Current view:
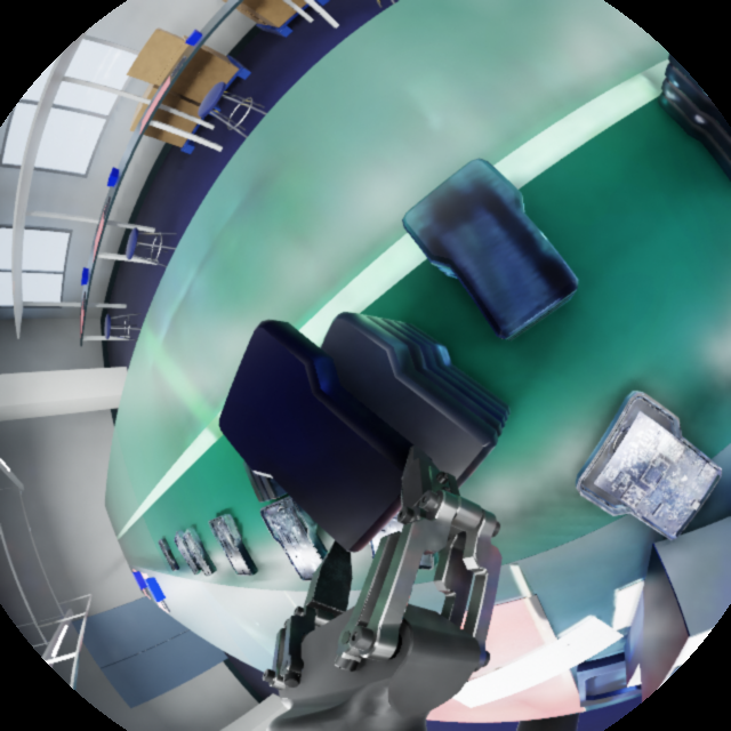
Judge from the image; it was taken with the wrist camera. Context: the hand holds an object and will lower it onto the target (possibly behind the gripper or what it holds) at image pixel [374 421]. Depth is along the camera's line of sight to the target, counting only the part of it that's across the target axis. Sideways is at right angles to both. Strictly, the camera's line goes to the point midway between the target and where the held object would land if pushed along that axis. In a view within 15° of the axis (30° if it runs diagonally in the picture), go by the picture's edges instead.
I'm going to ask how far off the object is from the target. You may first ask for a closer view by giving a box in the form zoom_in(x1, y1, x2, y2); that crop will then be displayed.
zoom_in(170, 240, 570, 640)
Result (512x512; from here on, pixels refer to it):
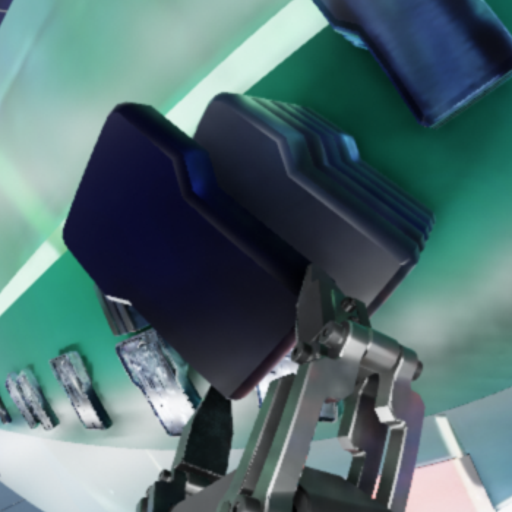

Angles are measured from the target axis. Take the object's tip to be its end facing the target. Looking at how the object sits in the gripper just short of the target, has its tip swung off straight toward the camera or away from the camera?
Its tip has swung 5.4° away from the camera.

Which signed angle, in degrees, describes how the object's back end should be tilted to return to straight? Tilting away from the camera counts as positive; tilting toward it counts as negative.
+5.4°

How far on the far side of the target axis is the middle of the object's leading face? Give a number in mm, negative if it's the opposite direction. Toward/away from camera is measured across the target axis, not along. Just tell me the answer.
30.1

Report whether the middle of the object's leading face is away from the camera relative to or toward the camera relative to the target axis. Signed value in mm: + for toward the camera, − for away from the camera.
-30.1
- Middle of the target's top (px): (261, 232)
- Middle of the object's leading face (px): (187, 250)
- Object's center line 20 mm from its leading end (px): (163, 259)
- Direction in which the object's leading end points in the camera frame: [0.45, -0.02, 0.89]
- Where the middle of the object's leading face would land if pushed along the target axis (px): (217, 240)
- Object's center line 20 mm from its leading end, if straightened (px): (160, 259)
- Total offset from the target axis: 30.4 mm
